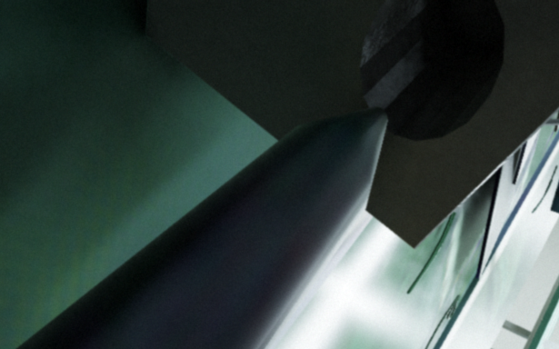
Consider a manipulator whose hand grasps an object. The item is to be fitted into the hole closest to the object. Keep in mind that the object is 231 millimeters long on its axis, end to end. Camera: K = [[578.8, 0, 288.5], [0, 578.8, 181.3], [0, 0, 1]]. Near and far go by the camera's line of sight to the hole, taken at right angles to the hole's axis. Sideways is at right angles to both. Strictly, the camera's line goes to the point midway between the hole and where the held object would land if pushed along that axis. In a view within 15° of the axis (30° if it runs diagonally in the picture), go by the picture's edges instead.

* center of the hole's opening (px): (424,65)
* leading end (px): (375,120)
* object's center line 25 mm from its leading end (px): (304,198)
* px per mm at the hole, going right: 5.4
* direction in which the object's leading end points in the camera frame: [0.59, -0.61, 0.53]
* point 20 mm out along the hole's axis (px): (369,124)
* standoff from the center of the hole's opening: 5.3 mm
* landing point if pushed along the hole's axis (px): (388,107)
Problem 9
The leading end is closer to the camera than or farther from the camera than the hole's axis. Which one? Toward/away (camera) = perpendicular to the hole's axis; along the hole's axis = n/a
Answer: farther
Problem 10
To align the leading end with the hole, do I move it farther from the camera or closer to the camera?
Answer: closer
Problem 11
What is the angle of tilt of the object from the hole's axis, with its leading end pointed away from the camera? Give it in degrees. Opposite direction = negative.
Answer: -1
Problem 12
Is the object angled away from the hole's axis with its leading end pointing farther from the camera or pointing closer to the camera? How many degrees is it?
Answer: 1 deg closer
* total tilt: 1 deg
